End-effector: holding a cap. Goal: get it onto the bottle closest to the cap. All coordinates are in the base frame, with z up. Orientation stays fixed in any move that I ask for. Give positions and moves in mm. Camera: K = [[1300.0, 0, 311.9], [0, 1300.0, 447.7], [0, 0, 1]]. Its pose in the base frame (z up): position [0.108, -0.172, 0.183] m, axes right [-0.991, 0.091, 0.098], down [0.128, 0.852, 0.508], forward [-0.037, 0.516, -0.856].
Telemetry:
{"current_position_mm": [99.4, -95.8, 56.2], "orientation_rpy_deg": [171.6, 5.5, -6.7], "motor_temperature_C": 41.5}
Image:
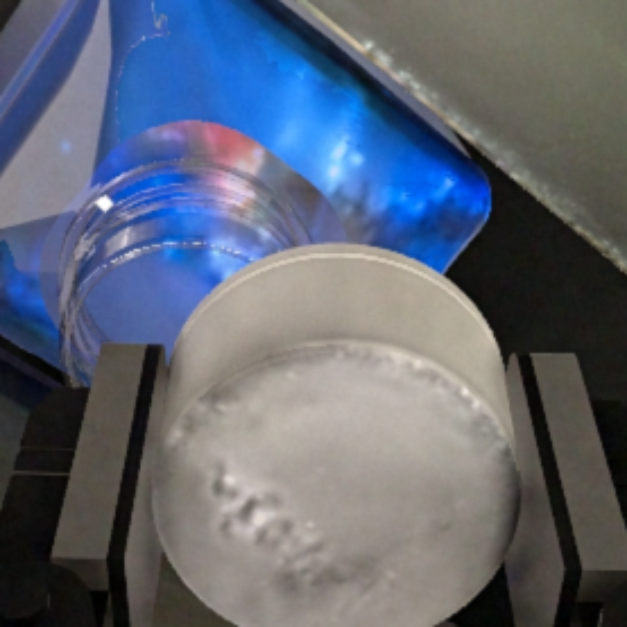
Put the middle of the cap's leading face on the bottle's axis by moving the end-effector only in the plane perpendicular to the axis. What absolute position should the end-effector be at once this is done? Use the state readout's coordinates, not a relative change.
[116.7, -95.2, 56.2]
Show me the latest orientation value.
[171.6, 5.5, -6.7]
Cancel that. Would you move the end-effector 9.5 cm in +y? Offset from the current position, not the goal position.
[0.0, 95.0, 0.0]
